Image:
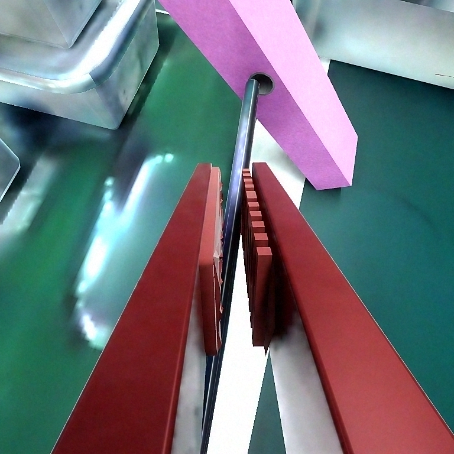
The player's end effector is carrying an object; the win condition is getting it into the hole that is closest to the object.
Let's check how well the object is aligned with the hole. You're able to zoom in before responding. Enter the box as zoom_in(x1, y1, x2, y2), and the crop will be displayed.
zoom_in(190, 30, 300, 140)
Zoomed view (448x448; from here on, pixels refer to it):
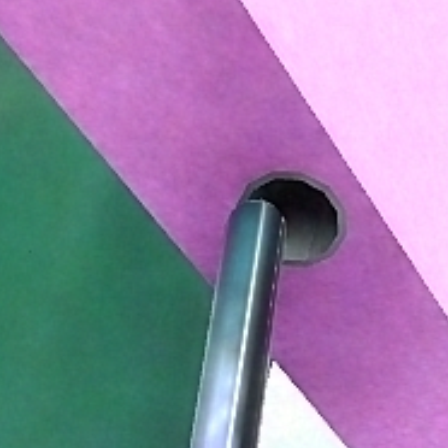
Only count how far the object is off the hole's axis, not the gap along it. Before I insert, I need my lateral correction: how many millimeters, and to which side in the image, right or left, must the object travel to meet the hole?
3.1 mm, right
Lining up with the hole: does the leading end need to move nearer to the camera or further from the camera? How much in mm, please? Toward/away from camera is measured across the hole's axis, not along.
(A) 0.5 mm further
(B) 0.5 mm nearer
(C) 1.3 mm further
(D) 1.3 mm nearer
C
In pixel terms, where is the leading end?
(257, 217)
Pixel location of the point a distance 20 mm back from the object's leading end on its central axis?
(232, 393)
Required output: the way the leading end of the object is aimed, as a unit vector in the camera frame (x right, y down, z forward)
[0.14, -0.93, 0.33]
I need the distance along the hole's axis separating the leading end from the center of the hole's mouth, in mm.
2.2 mm
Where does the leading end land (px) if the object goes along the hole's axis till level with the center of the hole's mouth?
(262, 200)
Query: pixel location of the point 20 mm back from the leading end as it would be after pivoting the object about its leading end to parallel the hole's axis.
(205, 390)
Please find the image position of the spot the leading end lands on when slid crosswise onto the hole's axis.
(285, 238)
